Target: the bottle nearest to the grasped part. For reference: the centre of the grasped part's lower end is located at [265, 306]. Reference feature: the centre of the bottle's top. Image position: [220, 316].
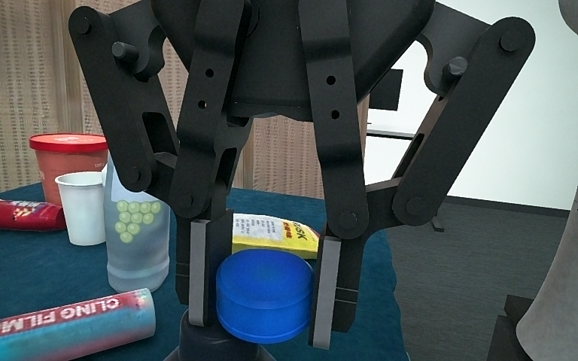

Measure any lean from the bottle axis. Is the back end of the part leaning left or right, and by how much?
Left, 3°
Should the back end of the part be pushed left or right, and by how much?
Right, 3°
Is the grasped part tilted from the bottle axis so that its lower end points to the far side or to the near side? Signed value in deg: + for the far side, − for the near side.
8
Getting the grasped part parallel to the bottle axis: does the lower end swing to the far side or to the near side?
near side
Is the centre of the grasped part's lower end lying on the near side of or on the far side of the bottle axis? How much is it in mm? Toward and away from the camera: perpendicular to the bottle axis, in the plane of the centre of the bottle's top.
3 mm to the near side
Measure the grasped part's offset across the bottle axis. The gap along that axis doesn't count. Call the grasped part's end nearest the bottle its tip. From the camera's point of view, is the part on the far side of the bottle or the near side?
The near side
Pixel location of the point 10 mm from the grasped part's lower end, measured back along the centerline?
[266, 282]
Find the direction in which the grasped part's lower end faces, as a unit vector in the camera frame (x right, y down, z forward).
[-0.04, 0.93, 0.37]
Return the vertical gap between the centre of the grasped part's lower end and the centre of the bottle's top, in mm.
6
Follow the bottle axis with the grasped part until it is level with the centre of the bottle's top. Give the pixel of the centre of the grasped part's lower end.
[264, 321]
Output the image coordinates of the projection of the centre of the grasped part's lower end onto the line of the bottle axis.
[221, 300]
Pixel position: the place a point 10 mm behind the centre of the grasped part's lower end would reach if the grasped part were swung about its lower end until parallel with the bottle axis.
[267, 280]
